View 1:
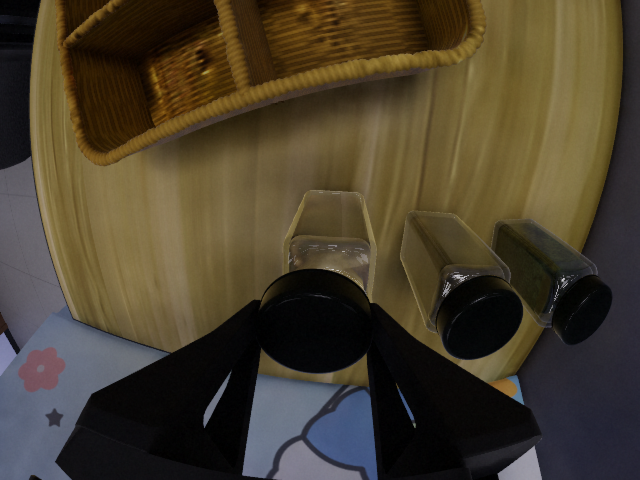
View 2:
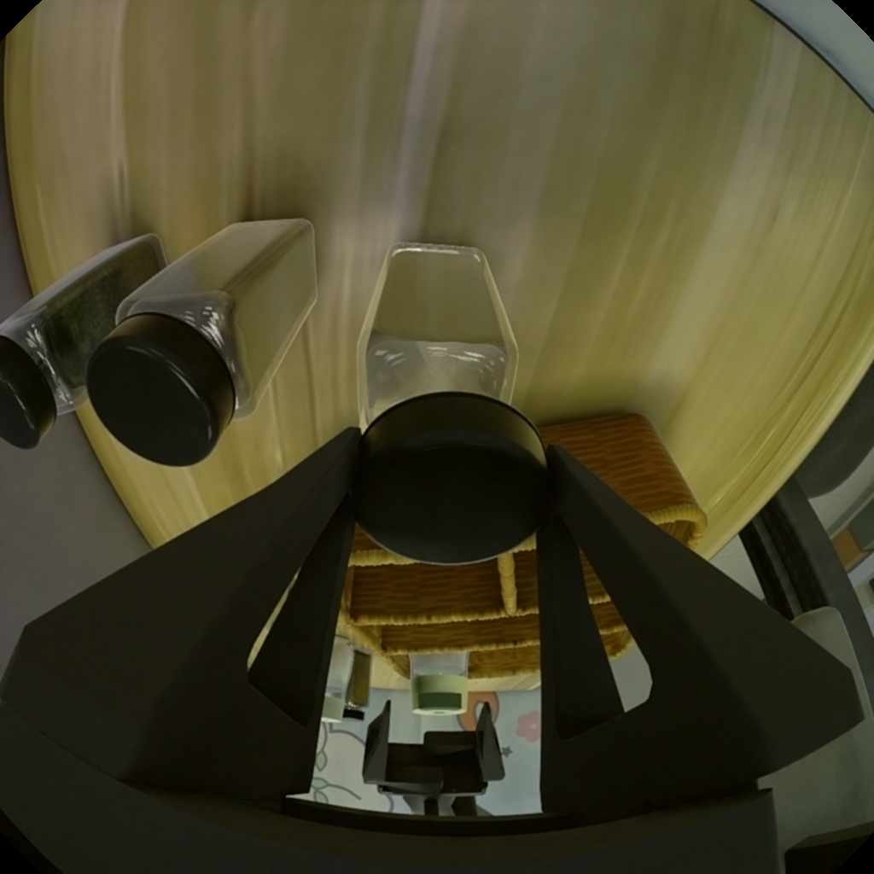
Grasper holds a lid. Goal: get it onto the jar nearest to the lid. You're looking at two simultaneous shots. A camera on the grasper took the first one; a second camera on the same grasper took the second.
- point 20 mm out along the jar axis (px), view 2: [433, 526]
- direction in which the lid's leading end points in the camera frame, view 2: [0.00, -0.66, 0.75]
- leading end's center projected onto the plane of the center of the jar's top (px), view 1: [316, 308]
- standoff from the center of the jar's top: 4.4 mm
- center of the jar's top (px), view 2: [433, 456]
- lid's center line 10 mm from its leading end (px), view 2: [451, 502]
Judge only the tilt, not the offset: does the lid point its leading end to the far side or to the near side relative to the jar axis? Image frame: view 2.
far side
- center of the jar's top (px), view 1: [325, 307]
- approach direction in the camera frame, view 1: [0.06, -0.41, 0.91]
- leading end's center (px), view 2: [450, 468]
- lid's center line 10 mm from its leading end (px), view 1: [313, 333]
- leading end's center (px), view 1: [315, 315]
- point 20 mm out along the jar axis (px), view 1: [323, 342]
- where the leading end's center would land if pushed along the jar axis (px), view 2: [450, 454]
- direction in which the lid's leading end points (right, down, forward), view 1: [0.06, -0.44, 0.90]
